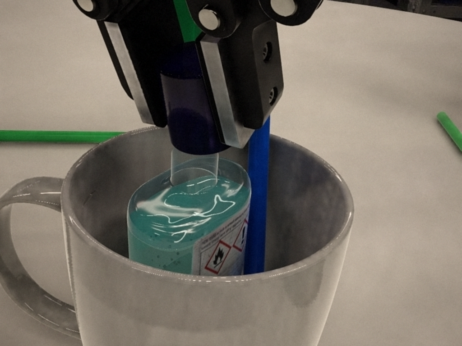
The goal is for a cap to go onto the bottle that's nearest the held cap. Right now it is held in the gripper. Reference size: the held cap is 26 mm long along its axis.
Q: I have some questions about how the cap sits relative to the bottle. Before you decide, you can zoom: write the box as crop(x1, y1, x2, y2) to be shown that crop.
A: crop(30, 10, 280, 260)
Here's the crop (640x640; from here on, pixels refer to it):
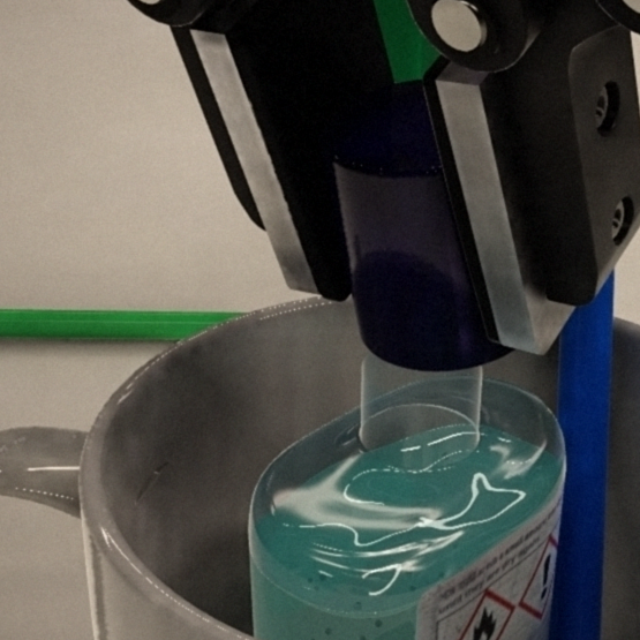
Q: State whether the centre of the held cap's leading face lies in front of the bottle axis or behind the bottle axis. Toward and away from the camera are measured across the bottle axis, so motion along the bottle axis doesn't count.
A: In front
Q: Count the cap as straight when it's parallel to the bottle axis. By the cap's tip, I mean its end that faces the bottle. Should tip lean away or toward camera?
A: toward
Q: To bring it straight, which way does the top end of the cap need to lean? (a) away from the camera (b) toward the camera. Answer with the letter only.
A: a
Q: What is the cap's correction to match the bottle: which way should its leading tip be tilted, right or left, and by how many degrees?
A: Left, 9 degrees
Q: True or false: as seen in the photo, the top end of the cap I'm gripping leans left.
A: True
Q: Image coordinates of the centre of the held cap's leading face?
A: (450, 318)
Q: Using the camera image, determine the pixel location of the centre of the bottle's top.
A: (417, 433)
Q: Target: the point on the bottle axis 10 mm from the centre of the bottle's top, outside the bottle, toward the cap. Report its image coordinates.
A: (420, 366)
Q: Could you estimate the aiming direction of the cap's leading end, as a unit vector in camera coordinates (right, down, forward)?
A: [0.09, 0.78, 0.63]
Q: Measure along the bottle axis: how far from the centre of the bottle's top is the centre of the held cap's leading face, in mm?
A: 17 mm
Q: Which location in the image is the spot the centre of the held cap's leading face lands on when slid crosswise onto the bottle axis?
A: (423, 313)
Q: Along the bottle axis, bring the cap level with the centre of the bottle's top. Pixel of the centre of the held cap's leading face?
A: (443, 438)
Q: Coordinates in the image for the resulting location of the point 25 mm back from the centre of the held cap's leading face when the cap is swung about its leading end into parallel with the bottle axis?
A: (461, 120)
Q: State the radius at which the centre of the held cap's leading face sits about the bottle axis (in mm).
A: 3 mm
